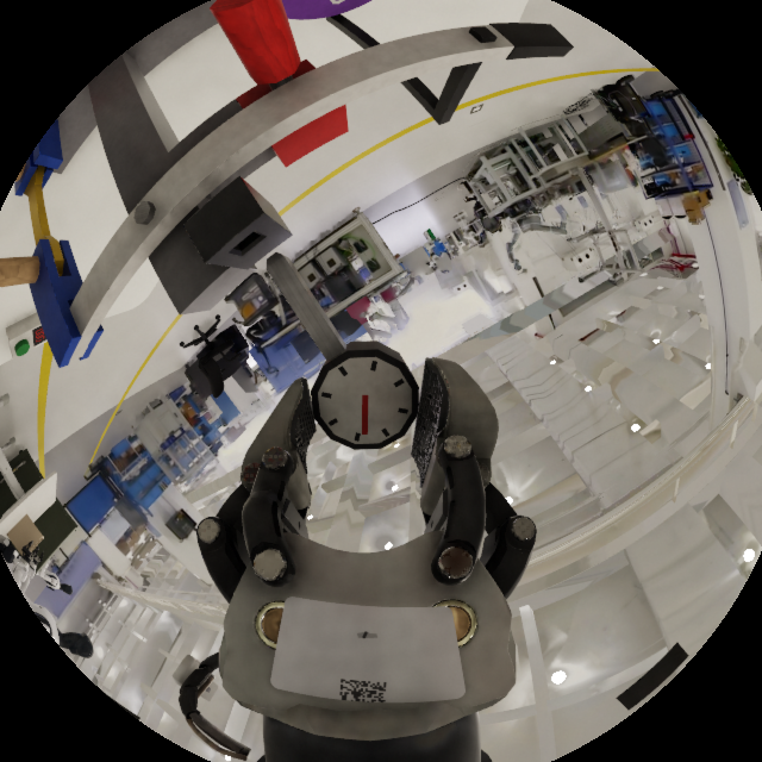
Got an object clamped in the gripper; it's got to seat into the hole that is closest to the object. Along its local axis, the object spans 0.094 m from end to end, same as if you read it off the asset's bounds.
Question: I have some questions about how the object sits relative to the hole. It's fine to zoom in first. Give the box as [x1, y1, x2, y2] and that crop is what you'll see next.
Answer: [210, 200, 330, 320]
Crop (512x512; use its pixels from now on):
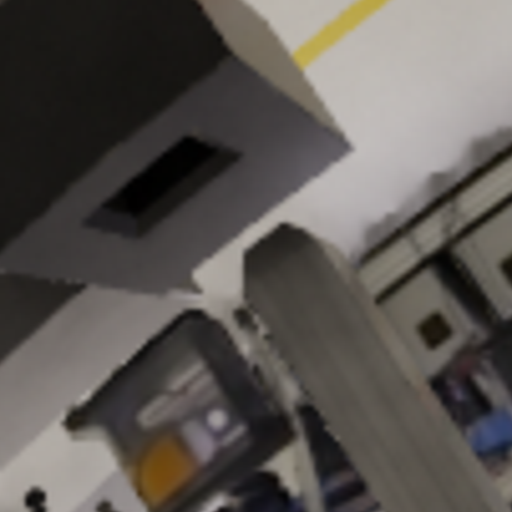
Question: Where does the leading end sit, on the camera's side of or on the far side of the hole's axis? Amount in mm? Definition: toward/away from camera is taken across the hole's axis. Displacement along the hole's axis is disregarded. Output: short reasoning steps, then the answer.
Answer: Leading end at (270, 238), hole at (164, 187)
Gap along the axis ≈ 7.9 mm
Pushed straight in, it lands at (231, 178)
Its miss has a component of 30.2 px away from the camera
Scale that way ≈ 3.51 px/mm
Offset = 30.2 / 3.51 = 8.6 mm
Final answer: far side, 8.6 mm
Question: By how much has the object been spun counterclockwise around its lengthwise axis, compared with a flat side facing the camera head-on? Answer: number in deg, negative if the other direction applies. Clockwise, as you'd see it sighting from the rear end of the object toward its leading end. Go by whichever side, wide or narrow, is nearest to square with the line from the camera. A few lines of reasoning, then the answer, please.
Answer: Across its leading end, its midline runs from (245, 257) to (297, 218)
Square to the camera, that would run from (243, 256) to (298, 219)
So it's rolled about 12° counterclockwise
Final answer: 12
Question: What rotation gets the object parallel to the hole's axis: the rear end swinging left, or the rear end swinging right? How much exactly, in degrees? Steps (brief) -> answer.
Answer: Leading end at (270, 238)
30 mm back along its center line: (431, 484)
If it were straight, that would be at (434, 482)
The difference has a component of 3.7 px left
At about 10.31 px/mm, that's 3.7 / 10.31 = 0.4 mm
Its rear end leans asin(0.4 / 30) = 1° that way, so its leading end points right
Final answer: right, 1°
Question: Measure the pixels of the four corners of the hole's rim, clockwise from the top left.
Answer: (85, 221), (191, 133), (237, 157), (140, 235)
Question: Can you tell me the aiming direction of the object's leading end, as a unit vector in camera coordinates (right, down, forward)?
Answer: [-0.53, -0.80, -0.28]
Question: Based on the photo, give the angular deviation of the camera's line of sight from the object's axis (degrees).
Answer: 74°
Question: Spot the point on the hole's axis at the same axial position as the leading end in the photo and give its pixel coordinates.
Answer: (205, 251)
